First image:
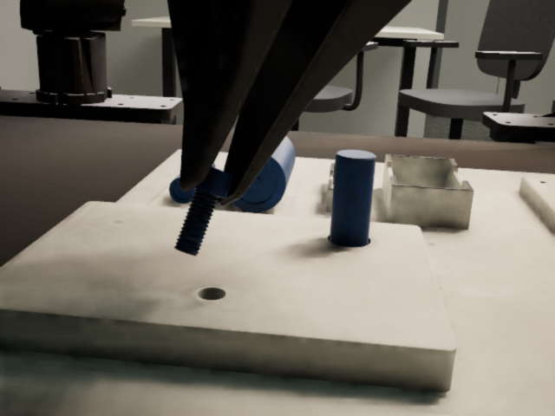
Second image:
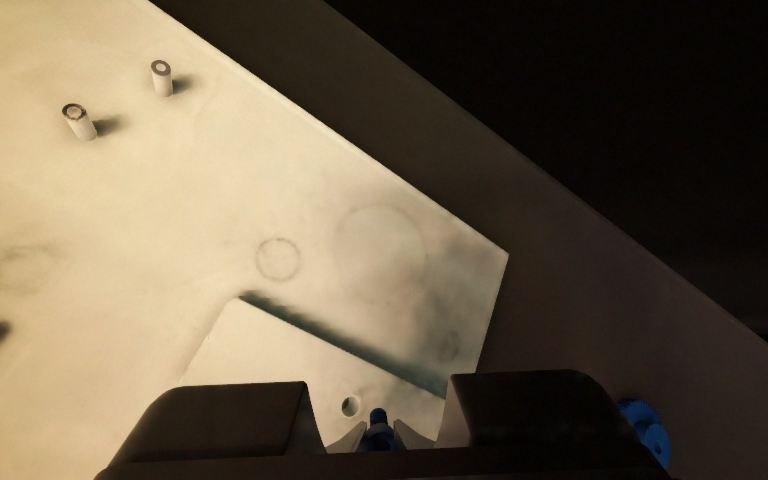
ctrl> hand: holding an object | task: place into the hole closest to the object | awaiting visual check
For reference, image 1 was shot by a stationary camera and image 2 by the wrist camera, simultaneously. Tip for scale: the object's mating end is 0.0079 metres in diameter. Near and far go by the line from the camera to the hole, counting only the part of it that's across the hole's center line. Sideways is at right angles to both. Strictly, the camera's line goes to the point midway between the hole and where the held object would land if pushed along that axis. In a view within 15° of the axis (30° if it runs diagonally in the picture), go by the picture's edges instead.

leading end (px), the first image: (185, 251)
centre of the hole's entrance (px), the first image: (211, 293)
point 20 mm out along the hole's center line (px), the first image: (212, 235)
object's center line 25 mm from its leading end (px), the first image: (213, 177)
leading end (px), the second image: (378, 415)
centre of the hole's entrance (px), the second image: (350, 406)
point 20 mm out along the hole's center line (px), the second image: (367, 415)
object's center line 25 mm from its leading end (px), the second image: (380, 444)
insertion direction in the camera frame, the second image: [-0.45, 0.19, 0.87]
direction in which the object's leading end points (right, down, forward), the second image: [-0.06, 0.03, 1.00]
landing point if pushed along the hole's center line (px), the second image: (365, 409)
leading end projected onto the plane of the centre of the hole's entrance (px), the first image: (185, 293)

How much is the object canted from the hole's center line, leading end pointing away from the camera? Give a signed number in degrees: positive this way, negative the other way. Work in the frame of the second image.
15

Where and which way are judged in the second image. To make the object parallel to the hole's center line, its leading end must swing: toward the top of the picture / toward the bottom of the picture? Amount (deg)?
down, 20°

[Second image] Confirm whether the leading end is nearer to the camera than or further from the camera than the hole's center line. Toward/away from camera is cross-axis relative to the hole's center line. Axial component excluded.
further

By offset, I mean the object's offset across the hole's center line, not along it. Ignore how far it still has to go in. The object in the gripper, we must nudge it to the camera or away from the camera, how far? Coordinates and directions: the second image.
To the camera, 8.0 mm.
